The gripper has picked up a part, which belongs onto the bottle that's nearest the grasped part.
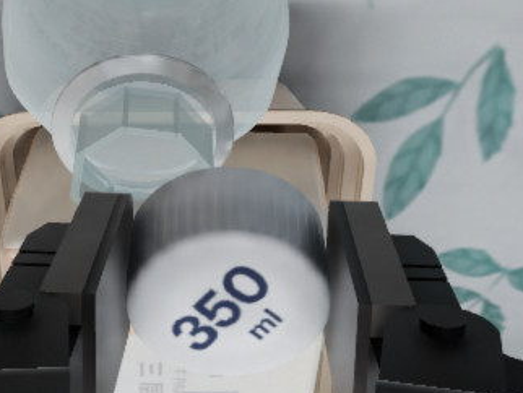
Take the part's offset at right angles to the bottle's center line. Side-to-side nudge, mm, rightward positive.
-13.3 mm
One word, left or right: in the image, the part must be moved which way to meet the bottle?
left
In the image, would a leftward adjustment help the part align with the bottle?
Yes
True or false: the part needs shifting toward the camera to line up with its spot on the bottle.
False
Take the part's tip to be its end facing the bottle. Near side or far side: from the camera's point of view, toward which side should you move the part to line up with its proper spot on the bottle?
Far side
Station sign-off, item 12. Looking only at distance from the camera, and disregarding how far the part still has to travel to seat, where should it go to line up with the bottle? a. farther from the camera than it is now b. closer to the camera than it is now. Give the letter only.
a
